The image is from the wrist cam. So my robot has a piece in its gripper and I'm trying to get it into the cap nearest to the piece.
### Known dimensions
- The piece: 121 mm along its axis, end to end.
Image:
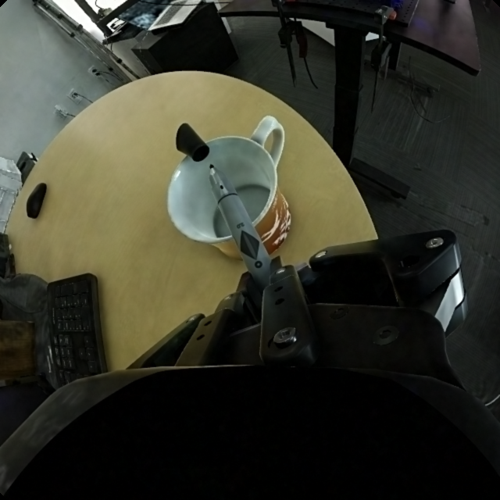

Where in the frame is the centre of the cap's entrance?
(201, 153)
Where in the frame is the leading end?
(210, 163)
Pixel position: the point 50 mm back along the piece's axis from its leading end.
(235, 216)
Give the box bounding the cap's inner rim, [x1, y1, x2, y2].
[193, 146, 208, 160]
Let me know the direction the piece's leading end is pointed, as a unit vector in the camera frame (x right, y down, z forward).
[-0.41, -0.86, 0.31]
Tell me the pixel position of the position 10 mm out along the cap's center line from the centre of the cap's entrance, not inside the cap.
(207, 160)
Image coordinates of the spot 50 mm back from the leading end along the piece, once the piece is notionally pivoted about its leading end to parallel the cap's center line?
(249, 208)
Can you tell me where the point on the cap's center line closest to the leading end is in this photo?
(211, 165)
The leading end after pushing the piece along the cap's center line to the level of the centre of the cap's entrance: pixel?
(199, 152)
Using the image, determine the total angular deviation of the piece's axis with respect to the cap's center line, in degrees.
11.7°
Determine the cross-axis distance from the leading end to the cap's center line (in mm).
2.1 mm
